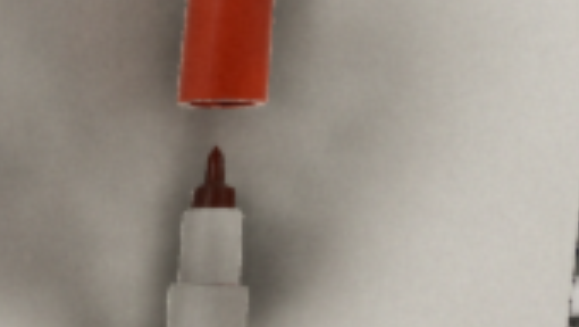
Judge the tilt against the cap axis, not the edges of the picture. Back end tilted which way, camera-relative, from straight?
Toward the camera.

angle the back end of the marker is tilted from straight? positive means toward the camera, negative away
+8°
